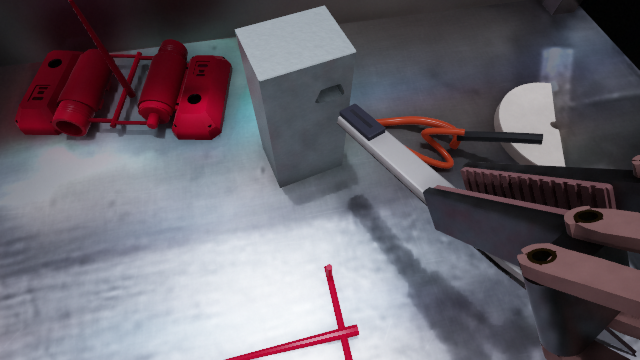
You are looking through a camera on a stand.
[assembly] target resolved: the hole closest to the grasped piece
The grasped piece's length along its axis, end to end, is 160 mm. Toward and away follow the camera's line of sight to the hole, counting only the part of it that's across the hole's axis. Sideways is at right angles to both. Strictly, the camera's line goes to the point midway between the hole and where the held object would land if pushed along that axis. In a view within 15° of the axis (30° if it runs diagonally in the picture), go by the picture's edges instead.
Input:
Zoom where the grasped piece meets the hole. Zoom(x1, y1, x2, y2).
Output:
zoom(240, 50, 420, 230)
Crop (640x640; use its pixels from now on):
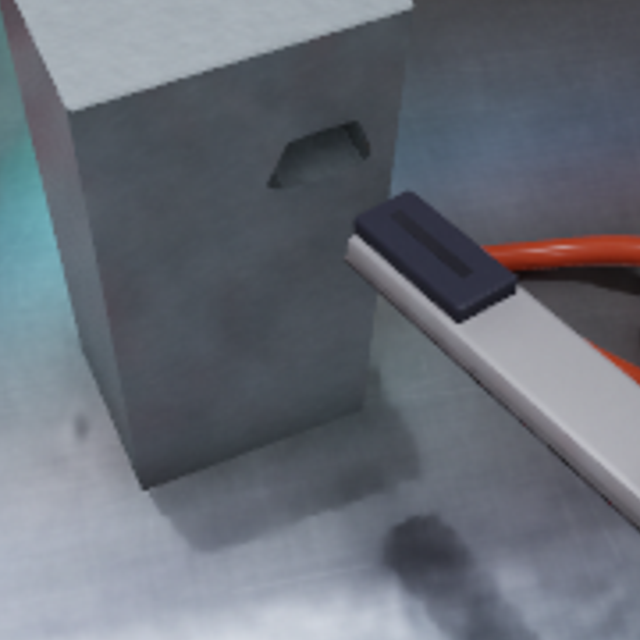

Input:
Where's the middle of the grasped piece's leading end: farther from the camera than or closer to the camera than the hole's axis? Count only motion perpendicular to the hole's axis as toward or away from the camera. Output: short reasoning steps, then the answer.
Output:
Leading end at (380, 223), hole at (320, 155)
Gap along the axis ≈ 14.1 mm
Pushed straight in, it lands at (344, 163)
Its miss has a component of 19.5 px farther from the camera
Scale that way ≈ 3.64 px/mm
Offset = 19.5 / 3.64 = 5.4 mm
Answer: farther

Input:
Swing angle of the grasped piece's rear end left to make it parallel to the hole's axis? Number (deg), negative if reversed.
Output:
14

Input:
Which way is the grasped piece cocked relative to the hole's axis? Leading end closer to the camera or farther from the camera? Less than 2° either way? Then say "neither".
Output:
farther

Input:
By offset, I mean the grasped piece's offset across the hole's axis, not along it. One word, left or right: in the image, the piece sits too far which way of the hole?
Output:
right
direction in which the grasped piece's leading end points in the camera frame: [-0.54, -0.62, 0.57]
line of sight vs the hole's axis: 52°
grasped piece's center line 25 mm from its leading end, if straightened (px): (449, 337)
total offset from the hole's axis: 6.0 mm
